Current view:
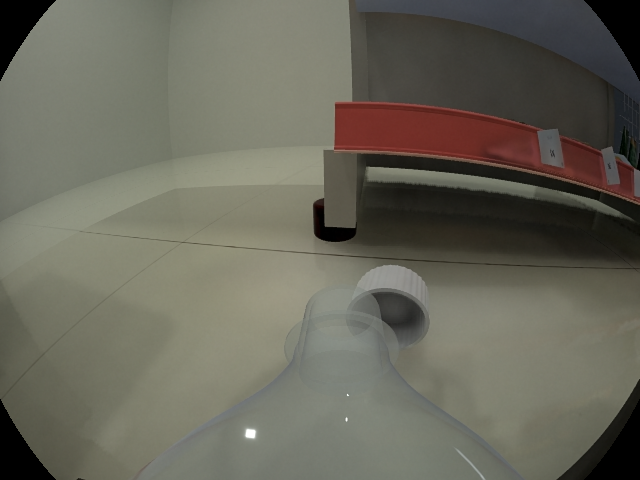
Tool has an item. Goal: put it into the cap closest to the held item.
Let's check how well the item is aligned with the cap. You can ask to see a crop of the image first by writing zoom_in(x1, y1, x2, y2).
zoom_in(190, 190, 480, 480)
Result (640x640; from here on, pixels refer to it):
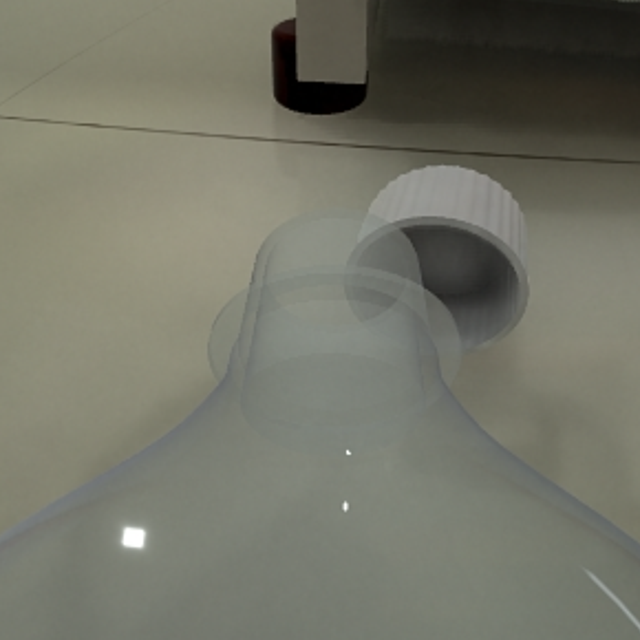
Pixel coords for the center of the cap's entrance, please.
(434, 294)
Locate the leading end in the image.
(336, 276)
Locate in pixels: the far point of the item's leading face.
(324, 331)
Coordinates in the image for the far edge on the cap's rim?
(412, 347)
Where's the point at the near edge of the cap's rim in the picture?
(459, 227)
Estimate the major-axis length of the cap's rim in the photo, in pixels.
169 px
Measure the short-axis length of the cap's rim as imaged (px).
125 px
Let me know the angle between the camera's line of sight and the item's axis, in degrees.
41°
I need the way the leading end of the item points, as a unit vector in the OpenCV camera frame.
[0.09, -0.40, 0.91]
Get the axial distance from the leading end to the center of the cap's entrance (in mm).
4.9 mm
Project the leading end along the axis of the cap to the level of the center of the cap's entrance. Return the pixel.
(345, 256)
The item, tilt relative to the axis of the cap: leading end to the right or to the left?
left
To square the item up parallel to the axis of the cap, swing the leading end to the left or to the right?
right
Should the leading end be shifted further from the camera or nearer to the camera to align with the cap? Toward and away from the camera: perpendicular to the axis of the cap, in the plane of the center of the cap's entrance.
further
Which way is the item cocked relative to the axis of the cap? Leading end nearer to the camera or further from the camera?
further
